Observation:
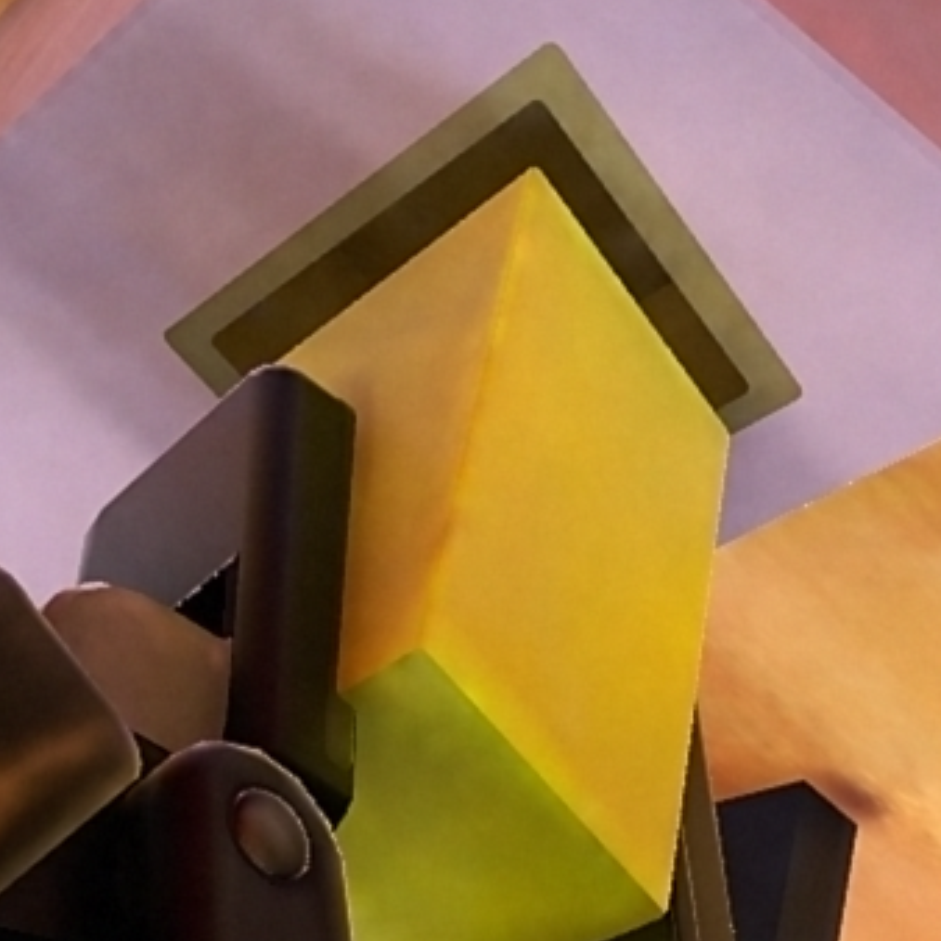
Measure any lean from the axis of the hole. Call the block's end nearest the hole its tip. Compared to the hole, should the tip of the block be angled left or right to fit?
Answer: Right.
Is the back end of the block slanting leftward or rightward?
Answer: It slants rightward.
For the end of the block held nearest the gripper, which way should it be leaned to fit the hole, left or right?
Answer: left
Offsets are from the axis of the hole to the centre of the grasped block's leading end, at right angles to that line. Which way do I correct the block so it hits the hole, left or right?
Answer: left
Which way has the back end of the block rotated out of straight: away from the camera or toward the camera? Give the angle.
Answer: Toward the camera, 3.2°
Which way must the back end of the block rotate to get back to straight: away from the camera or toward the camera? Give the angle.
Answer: Away from the camera, 3.2°
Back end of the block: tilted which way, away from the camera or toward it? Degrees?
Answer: Toward the camera, 3.2°
